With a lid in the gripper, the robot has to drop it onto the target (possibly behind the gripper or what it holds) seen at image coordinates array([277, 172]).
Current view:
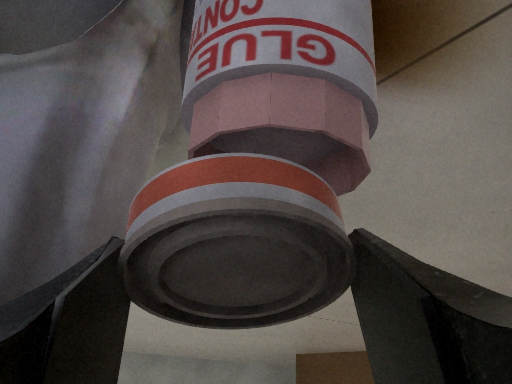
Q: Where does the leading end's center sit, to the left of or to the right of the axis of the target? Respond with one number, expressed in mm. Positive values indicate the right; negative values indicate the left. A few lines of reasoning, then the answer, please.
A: Leading end at (236, 225), target at (277, 172)
Gap along the axis ≈ 18.8 mm
Pushed straight on, it lands at (240, 173)
Its miss has a component of 36.6 px to the left
Scale that way ≈ 2.96 px/mm
Offset = 36.6 / 2.96 = 12.4 mm
=> -12.4
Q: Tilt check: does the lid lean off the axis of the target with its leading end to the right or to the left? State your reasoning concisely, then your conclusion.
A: Leading end at (236, 225)
20 mm back along its center line: (239, 280)
If it were straight, that would be at (232, 287)
The difference has a component of 6.8 px to the right
At about 3.3 px/mm, that's 6.8 / 3.3 = 2.1 mm
Its back end leans asin(2.1 / 20) = 6° that way, so its leading end points to the left
=> left
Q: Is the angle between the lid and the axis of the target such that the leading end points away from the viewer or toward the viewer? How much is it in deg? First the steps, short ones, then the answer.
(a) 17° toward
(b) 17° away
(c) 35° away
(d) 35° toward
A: If it were straight, the lid would be seen about 71° from end-on
It's seen about 54° from end-on
Its back end leans 71 - 54 = 17° toward the viewer, so its leading end points away from the viewer
=> b
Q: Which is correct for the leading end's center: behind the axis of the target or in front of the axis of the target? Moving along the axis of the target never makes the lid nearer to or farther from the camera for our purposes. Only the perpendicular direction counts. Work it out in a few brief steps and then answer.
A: Leading end at (236, 225), target at (277, 172)
Gap along the axis ≈ 18.8 mm
Pushed straight on, it lands at (240, 173)
Its miss has a component of 3.5 px away from the viewer
Scale that way ≈ 1.26 px/mm
Offset = 3.5 / 1.26 = 2.8 mm
=> behind
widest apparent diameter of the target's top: 183 px
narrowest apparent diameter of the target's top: 79 px
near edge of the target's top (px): (283, 124)
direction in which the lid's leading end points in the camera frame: [-0.06, -0.77, 0.64]
